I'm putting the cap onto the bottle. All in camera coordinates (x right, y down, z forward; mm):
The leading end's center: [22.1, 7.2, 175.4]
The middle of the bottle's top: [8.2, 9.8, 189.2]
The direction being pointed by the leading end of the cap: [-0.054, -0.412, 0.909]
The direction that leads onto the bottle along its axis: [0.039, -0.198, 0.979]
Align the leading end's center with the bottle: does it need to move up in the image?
No

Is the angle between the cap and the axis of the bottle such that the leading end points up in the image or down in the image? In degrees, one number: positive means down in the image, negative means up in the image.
-13

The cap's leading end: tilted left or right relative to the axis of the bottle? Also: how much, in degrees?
5 degrees left

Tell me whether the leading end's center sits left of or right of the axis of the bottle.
Right
